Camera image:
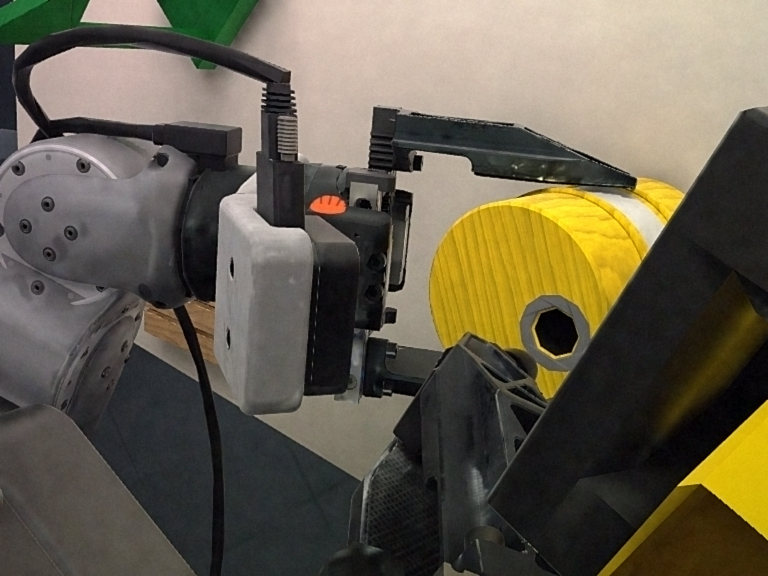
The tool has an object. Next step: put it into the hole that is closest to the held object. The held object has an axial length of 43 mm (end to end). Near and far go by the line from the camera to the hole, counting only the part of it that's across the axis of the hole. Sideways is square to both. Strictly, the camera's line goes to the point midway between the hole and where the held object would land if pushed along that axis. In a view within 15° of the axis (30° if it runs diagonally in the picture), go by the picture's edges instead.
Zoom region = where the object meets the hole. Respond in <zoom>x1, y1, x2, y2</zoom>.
<zoom>470, 240, 690, 460</zoom>
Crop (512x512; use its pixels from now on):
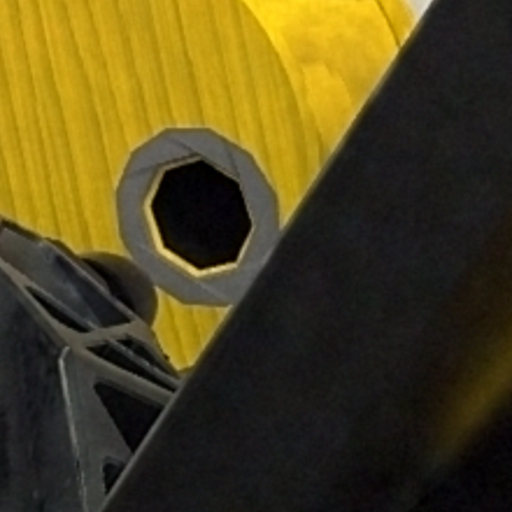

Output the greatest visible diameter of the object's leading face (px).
98 px

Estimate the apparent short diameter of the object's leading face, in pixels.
83 px

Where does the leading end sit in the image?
x=118, y=297

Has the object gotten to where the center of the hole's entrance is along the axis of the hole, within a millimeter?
no

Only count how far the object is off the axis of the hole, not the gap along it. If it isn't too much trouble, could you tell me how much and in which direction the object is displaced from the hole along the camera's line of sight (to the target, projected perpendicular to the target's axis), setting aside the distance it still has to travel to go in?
6 mm toward the camera

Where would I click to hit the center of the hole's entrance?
x=196, y=217

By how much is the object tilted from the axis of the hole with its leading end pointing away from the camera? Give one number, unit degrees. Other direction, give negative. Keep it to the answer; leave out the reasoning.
4

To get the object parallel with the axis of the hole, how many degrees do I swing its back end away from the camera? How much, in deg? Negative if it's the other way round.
4

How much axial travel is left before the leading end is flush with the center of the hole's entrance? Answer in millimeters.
30 mm

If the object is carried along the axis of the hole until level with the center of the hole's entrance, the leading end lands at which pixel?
x=250, y=233

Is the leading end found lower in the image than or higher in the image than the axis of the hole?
lower
